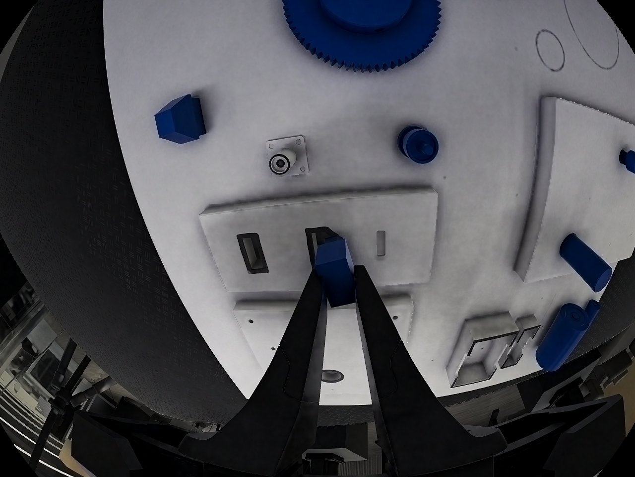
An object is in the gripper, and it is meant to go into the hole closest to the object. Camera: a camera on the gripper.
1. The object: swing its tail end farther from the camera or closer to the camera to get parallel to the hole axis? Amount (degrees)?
4° farther

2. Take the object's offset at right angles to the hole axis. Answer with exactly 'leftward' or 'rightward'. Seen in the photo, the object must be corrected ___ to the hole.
leftward

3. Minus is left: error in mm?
7 mm

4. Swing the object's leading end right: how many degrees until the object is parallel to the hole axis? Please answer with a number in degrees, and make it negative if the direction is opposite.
1
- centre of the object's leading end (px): (338, 251)
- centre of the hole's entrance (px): (324, 249)
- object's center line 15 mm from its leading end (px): (338, 268)
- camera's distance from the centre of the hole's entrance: 12.2 cm
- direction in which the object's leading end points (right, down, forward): [0.07, -0.43, 0.90]
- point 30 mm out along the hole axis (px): (318, 290)
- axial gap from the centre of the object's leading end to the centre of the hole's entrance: 3 mm
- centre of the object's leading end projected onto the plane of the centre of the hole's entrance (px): (338, 248)
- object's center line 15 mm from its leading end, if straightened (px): (337, 270)
